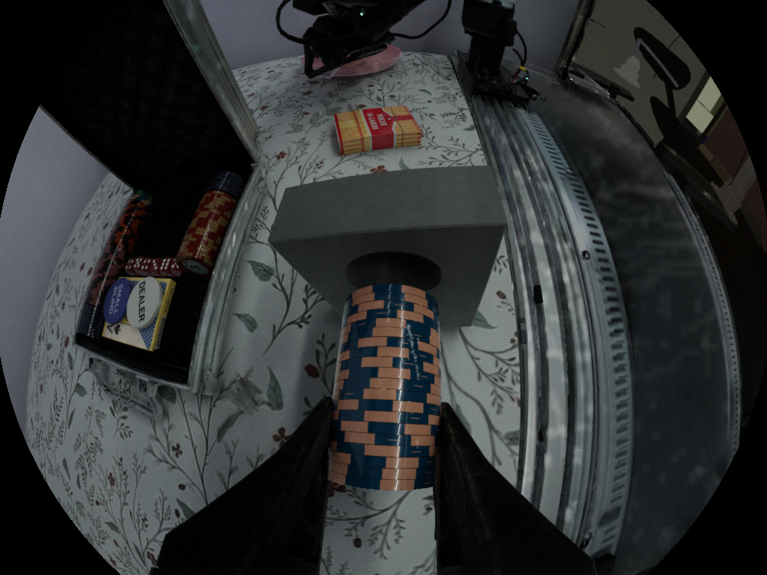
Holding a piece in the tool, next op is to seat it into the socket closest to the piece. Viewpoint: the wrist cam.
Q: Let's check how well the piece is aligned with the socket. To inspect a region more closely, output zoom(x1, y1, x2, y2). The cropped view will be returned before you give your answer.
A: zoom(250, 220, 570, 540)
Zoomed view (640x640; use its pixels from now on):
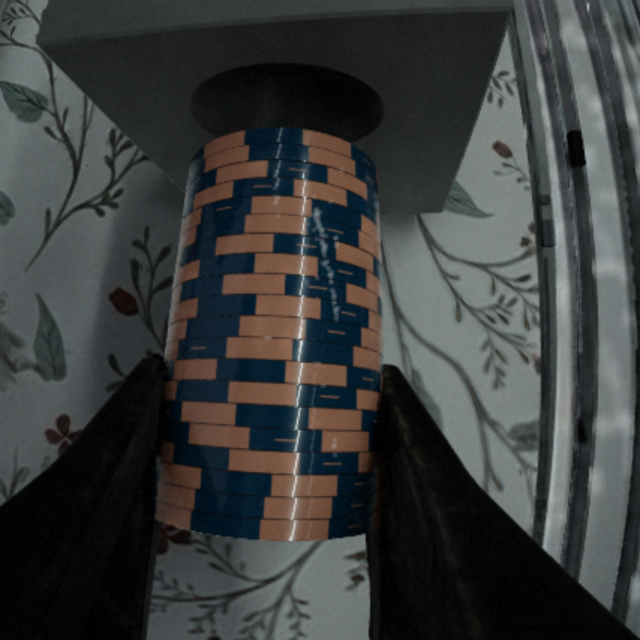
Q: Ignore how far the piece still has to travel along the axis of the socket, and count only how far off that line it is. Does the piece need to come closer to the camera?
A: Yes.
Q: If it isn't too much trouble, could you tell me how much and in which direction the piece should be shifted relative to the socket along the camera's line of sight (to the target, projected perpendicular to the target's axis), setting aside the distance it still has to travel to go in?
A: 5.5 mm toward the camera
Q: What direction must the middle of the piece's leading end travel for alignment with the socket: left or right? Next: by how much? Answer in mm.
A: Right, 0.2 mm
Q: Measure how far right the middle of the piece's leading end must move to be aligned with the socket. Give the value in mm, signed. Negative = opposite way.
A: 0.2
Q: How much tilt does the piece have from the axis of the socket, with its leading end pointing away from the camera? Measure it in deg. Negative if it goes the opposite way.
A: 9
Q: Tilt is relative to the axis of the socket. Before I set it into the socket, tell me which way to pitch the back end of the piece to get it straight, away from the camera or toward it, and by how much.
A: Away from the camera by 9°
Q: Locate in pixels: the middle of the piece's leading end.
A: x=283, y=179
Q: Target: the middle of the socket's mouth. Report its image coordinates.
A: x=286, y=114
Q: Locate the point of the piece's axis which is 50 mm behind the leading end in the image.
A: x=270, y=423
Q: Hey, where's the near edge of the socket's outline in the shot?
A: x=288, y=62
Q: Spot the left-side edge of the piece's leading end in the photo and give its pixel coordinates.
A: x=190, y=174
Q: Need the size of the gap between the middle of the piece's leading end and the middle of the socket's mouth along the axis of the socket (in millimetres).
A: 12.5 mm
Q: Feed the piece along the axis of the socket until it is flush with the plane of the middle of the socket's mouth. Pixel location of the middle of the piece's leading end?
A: x=285, y=125
